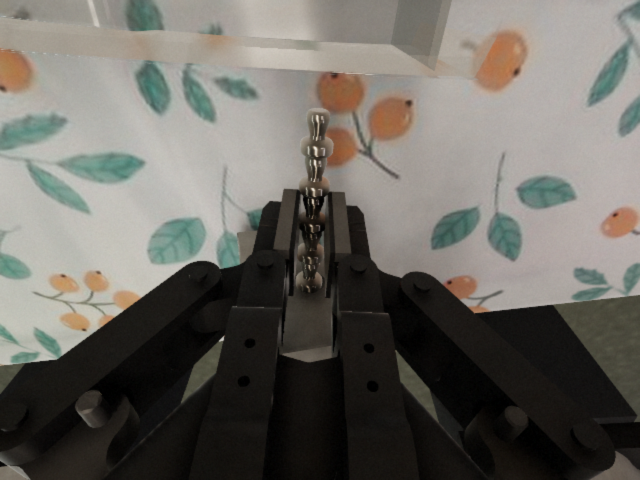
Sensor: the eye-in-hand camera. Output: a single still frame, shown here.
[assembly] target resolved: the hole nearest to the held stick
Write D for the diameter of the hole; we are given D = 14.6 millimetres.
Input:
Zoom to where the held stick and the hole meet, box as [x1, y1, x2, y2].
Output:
[230, 210, 370, 350]
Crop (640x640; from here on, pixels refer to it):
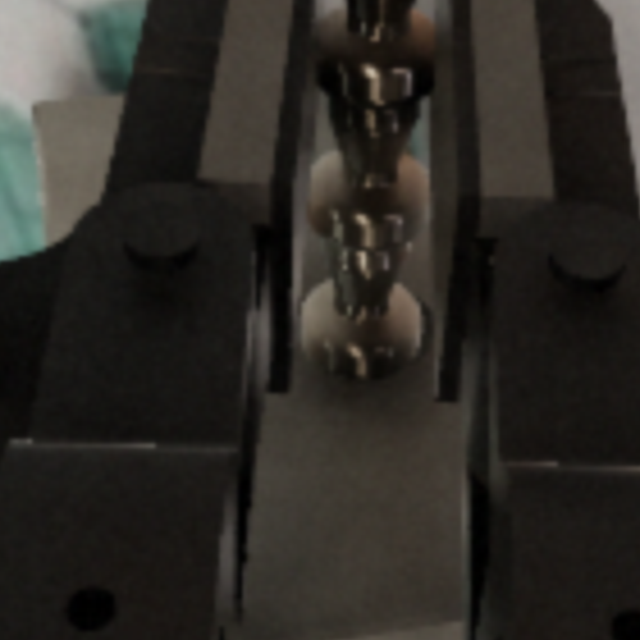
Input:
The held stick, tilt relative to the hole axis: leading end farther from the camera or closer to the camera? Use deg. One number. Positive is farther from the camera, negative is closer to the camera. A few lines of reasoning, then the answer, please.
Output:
Leading end at (359, 349)
30 mm back along its center line: (374, 95)
If it were straight, that would be at (370, 93)
The difference has a component of 1.2 px closer to the camera
At about 5.79 px/mm, that's 1.2 / 5.79 = 0.2 mm
Its rear end leans asin(0.2 / 30) = 0° that way
Answer: 0
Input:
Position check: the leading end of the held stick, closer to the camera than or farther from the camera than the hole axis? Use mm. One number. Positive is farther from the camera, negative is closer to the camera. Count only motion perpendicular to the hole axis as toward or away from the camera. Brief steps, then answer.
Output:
Leading end at (359, 349), hole at (366, 326)
Gap along the axis ≈ 1.4 mm
Pushed straight in, it lands at (359, 360)
Its miss has a component of 33.8 px closer to the camera
Scale that way ≈ 6.35 px/mm
Offset = 33.8 / 6.35 = 5.3 mm
Answer: -5.3
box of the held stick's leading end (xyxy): [300, 311, 419, 389]
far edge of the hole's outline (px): (368, 282)
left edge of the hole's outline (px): (296, 323)
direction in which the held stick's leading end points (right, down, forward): [-0.06, 0.83, 0.55]
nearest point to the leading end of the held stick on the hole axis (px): (367, 315)
